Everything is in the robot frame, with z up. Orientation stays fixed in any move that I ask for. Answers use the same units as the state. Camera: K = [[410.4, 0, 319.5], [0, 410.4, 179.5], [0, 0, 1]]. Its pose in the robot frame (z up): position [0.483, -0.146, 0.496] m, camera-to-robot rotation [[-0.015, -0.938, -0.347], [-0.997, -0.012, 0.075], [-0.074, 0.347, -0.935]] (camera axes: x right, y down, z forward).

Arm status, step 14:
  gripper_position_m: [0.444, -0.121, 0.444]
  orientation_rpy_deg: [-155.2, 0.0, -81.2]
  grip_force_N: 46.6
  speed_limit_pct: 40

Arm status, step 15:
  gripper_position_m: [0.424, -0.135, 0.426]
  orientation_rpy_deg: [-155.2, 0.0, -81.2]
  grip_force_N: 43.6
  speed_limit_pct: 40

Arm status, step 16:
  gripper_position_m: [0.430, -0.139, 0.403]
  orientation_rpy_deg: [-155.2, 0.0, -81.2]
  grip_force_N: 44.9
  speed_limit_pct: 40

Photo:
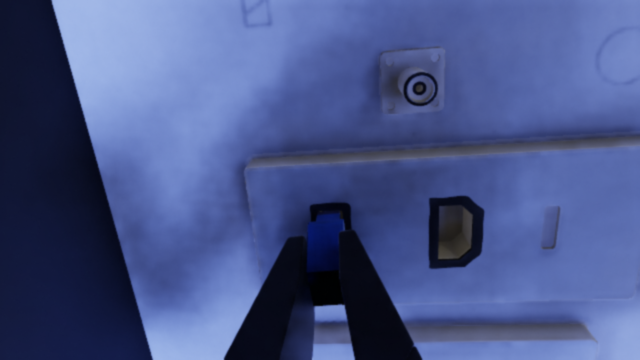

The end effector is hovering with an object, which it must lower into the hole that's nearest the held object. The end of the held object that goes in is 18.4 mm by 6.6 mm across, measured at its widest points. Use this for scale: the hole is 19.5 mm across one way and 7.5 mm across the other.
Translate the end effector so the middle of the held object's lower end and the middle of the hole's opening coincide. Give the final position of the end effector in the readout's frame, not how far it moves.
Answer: [0.428, -0.139, 0.400]

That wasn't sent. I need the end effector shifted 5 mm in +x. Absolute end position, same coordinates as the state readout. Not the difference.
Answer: [0.435, -0.139, 0.403]

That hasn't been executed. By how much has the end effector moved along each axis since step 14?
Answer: [-0.014, -0.018, -0.041]
